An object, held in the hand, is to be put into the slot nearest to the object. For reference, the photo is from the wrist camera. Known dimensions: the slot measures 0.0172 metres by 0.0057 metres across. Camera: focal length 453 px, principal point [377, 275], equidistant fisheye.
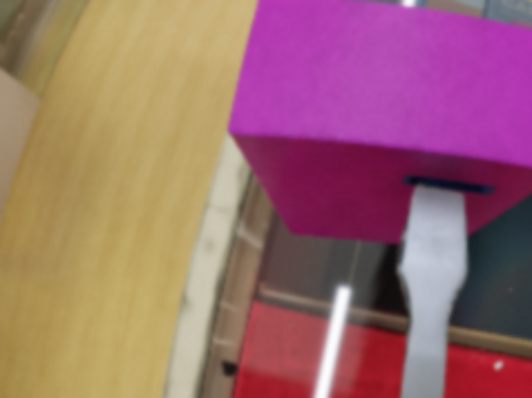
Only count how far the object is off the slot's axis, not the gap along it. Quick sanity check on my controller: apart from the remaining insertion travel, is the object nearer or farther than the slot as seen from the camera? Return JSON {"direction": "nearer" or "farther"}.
{"direction": "nearer"}
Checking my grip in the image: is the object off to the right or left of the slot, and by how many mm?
Left, 2.0 mm
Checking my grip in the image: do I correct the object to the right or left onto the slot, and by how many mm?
Right, 2.0 mm
